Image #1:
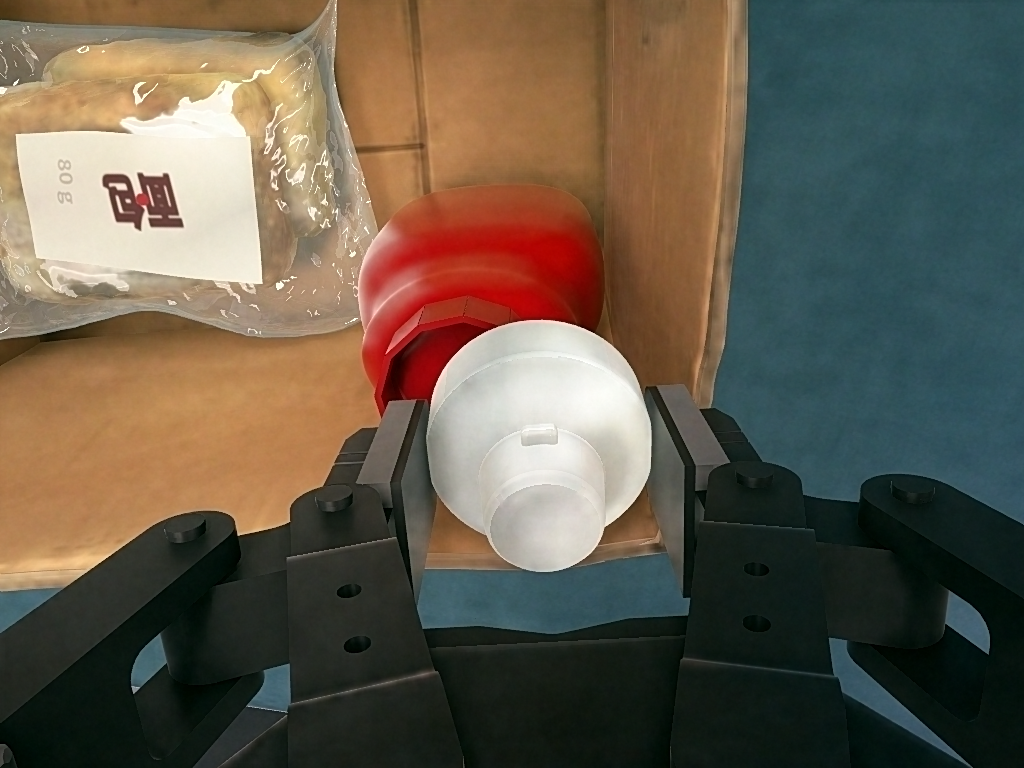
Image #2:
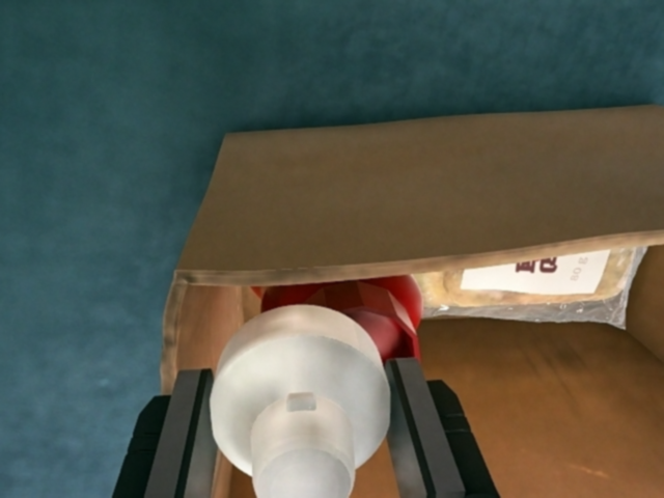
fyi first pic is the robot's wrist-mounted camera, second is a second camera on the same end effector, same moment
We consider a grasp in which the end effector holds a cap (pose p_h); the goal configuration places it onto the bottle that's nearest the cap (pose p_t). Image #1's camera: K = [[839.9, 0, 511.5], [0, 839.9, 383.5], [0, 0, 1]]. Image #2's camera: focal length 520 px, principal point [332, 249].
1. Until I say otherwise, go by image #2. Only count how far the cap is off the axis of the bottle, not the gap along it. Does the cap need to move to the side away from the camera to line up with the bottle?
Yes

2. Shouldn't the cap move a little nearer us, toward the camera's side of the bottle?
No

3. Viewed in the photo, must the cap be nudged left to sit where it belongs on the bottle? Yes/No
No

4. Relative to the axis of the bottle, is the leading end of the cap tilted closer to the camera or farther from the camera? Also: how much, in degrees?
Farther, 6°

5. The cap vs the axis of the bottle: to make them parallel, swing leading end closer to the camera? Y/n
Yes
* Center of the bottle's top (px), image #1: [462, 399]
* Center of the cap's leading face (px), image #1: [536, 415]
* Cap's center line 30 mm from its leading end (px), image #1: [543, 508]
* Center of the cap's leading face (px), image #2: [300, 378]
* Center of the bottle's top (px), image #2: [355, 363]
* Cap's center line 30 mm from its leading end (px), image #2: [303, 465]
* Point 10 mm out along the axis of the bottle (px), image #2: [361, 388]
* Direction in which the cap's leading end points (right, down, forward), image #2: [-0.08, -0.34, 0.94]
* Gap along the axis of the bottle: 6.2 mm
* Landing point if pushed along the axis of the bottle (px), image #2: [299, 363]
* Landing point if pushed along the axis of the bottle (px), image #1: [536, 402]

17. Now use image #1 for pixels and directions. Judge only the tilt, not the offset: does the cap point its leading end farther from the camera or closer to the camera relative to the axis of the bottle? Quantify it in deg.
Closer, 5°

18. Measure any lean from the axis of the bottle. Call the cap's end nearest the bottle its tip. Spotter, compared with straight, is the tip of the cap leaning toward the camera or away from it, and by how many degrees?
Toward the camera, 5°
